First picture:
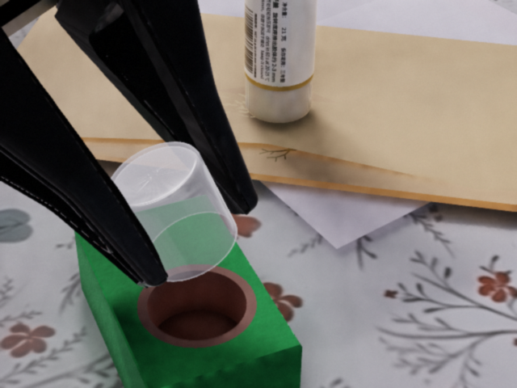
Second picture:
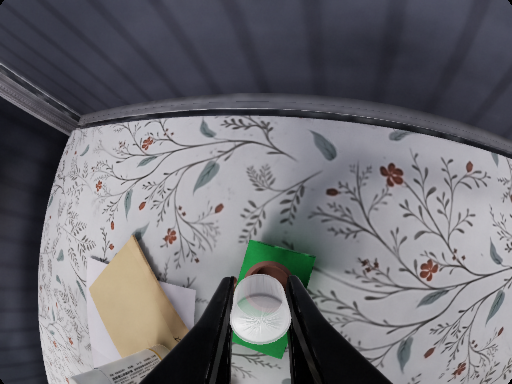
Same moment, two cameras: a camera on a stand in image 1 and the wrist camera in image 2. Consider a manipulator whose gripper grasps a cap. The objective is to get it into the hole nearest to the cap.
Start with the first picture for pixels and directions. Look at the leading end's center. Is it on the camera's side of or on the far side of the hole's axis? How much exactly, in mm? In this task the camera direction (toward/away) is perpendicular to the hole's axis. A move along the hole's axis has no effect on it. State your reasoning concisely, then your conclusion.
The first picture: leading end at [190, 245], hole at [196, 304]
The second picture: leading end at [259, 297], hole at [268, 287]
Let g be the gap along the axis, d the offset away from the first picture's camera, and s the offset to the right in the first picture
s ≈ -1.0 mm
In the first picture it looks 15.2 mm out along the axis: 0.72 g + 0.7 d = 15.2
In the second picture it looks 6.8 mm out along the axis: 0.27 g + 0.92 d + 0.28 s = 6.8
Solving: g = 19.1 mm, d = 2.1 mm
Answer: 2.1 mm to the far side
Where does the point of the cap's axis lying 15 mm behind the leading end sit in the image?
[168, 203]
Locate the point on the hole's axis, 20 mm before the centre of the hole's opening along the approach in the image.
[195, 248]
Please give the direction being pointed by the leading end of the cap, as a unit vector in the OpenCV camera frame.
[0.34, 0.73, 0.59]
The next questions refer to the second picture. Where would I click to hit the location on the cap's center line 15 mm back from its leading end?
[260, 310]
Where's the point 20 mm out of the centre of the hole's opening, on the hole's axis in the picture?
[259, 293]
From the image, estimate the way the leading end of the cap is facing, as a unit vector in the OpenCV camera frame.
[0.00, 0.05, 1.00]
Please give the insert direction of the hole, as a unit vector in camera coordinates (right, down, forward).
[0.28, 0.26, 0.93]
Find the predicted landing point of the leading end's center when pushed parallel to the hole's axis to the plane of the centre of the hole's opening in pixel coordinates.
[267, 290]
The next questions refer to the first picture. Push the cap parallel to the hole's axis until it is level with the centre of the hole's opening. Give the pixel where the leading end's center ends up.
[192, 299]
